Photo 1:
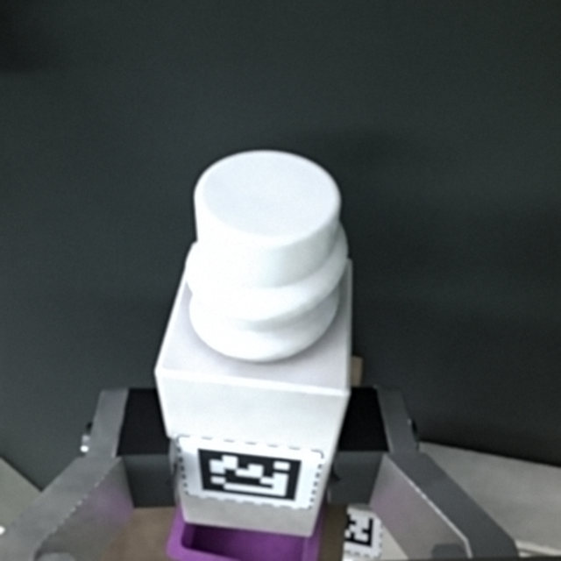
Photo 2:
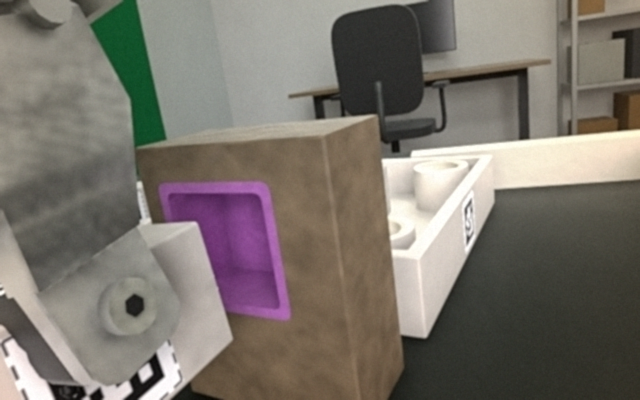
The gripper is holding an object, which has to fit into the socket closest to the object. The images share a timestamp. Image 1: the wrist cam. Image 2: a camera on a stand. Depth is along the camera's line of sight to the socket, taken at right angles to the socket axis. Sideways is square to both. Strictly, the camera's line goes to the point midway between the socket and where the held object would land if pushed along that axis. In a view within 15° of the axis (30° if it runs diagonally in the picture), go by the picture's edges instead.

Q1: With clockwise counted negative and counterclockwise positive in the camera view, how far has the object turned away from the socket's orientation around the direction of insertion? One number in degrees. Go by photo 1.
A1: +4.5°
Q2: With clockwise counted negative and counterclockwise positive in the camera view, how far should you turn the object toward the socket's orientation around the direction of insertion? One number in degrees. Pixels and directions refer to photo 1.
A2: -4.5°
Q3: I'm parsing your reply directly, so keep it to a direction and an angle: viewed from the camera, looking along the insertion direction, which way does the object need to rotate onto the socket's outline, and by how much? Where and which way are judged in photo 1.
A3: clockwise 4.5°
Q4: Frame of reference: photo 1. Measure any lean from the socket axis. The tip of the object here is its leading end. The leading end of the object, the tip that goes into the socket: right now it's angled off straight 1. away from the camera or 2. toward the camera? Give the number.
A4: 2
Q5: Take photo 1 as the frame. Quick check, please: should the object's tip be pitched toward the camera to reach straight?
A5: No
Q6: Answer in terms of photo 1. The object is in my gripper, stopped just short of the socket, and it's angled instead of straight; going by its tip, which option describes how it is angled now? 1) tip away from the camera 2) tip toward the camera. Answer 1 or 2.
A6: 2
